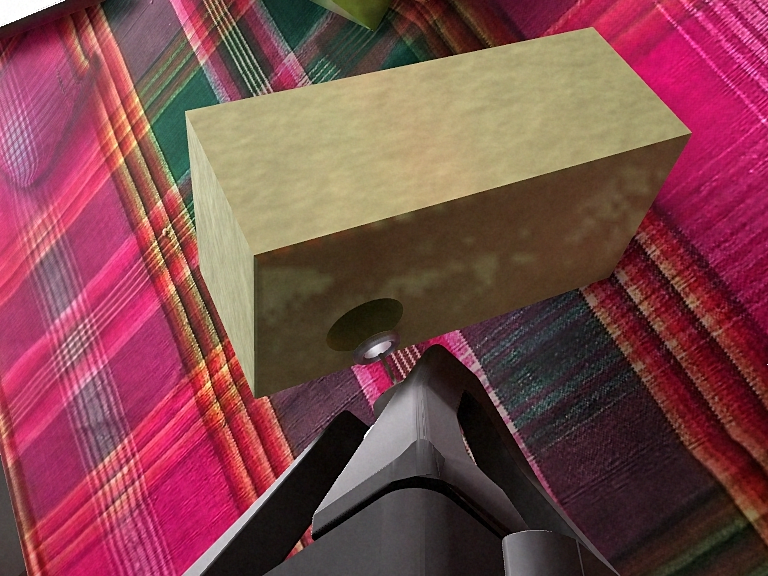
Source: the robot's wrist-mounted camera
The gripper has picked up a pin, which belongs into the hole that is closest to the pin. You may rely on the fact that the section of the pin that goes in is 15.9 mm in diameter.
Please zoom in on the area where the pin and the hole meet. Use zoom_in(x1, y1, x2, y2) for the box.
zoom_in(240, 250, 410, 420)
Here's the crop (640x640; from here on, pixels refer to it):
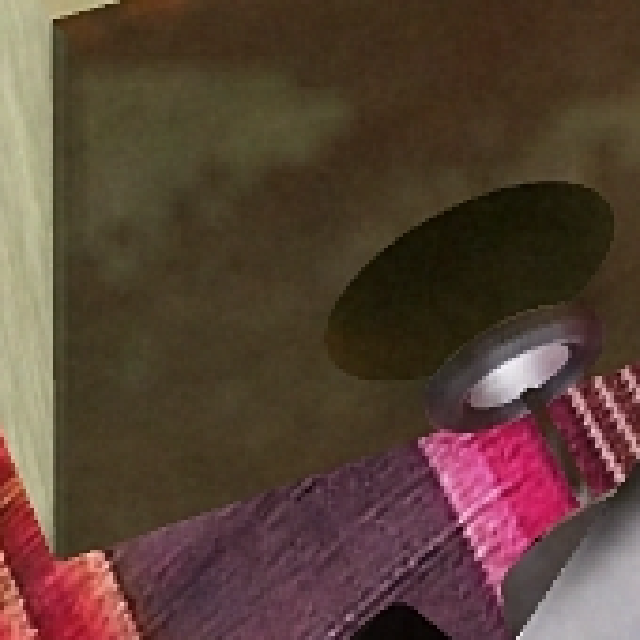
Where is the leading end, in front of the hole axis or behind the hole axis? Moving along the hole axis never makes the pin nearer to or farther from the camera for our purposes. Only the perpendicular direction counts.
behind
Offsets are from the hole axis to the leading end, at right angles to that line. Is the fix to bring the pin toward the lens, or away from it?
Toward the lens, 8.1 mm.
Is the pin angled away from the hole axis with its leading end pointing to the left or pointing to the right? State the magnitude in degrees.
1° left
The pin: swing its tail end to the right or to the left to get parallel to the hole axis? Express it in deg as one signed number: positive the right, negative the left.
-1
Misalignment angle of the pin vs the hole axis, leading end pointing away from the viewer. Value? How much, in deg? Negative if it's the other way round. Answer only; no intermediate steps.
-7
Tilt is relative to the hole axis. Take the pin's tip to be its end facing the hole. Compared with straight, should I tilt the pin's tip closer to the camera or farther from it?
Farther from the camera.
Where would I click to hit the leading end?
[502, 346]
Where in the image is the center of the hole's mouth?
[471, 284]
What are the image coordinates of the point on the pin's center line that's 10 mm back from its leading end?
[576, 480]
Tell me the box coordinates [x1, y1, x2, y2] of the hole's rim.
[325, 182, 614, 381]
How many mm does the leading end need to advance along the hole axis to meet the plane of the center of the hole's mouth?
0.7 mm
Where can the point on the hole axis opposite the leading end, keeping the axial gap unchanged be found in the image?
[476, 292]
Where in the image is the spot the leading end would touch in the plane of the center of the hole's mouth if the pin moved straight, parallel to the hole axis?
[498, 338]
